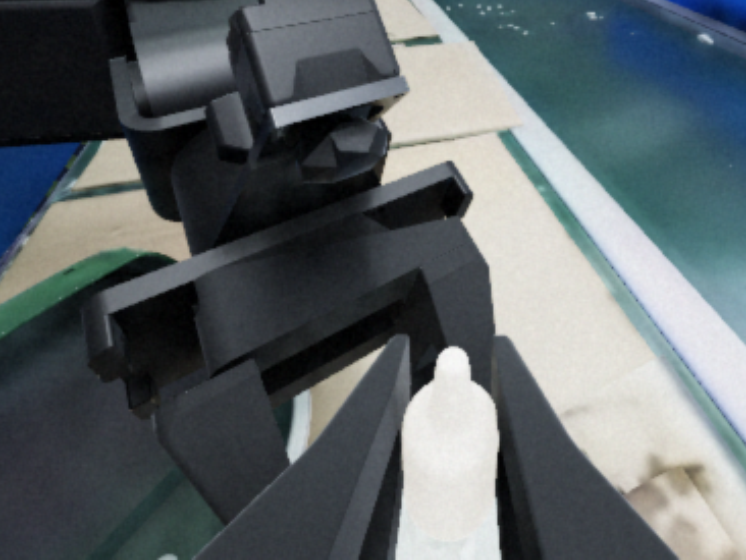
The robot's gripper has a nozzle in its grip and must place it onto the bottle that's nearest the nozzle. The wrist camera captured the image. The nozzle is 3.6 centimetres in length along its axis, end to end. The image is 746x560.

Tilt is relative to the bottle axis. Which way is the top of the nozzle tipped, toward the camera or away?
toward

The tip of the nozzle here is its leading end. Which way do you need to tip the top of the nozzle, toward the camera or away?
away

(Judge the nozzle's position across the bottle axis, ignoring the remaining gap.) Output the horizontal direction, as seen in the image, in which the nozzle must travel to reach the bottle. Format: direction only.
left

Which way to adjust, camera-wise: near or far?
Near.
